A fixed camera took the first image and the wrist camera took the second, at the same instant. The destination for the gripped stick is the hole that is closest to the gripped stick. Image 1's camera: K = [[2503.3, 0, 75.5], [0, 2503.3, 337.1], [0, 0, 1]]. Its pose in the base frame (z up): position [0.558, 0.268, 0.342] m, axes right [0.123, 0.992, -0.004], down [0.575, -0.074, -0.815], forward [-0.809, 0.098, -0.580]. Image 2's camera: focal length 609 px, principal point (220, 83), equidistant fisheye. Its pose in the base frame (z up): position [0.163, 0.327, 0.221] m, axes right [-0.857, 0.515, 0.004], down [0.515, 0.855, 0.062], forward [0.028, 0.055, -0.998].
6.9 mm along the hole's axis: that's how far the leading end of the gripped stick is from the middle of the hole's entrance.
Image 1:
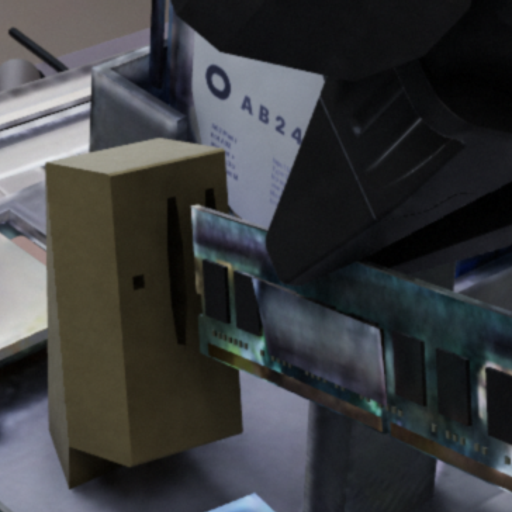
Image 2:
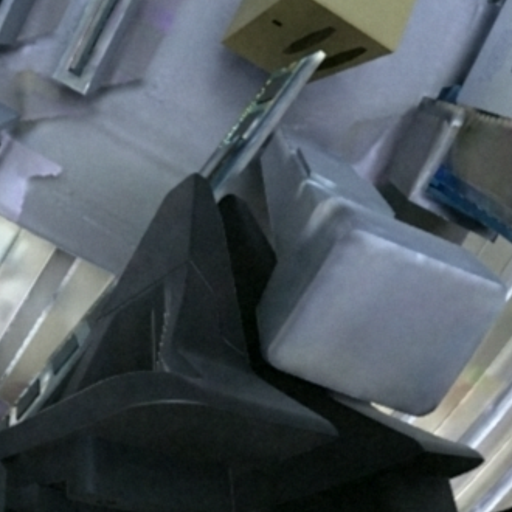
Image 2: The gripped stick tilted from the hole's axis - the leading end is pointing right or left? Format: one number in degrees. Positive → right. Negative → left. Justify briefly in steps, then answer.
Leading end at (297, 63)
50 mm back along its center line: (182, 214)
If it were straight, that would be at (214, 235)
The difference has a component of 38.0 px left
At about 4.07 px/mm, that's 38.0 / 4.07 = 9.3 mm
Its rear end leans asin(9.3 / 50) = 11° that way, so its leading end points right
Answer: 11

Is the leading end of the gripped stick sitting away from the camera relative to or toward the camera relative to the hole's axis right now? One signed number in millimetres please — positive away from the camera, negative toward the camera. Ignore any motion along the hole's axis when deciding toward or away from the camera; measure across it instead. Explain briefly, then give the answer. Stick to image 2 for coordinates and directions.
Image 2: leading end at (297, 63), hole at (307, 41)
Image 1: leading end at (198, 279), hole at (176, 272)
Let g be the gap along the axis, d the offset away from image 2's camera, and s the offset to the right in image 2
s ≈ 0.0 mm
In image 2 it looks 6.5 mm out along the axis: 0.92 g + 0.39 d = 6.5
In image 1 it looks 0.3 mm across the axis (down is positive): 0.78 d - 0.63 s = 0.3
Solving: g = 6.9 mm, d = 0.4 mm
Answer: 0.4

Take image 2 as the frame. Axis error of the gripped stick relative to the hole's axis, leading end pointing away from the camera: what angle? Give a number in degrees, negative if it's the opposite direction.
3
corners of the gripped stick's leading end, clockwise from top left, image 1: (190, 205), (197, 204), (206, 351), (199, 352)
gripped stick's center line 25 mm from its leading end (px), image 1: (258, 302)
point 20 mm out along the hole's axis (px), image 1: (239, 287)
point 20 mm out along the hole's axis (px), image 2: (277, 106)
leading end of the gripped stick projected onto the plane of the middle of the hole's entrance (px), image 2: (307, 42)
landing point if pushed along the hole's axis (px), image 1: (177, 274)
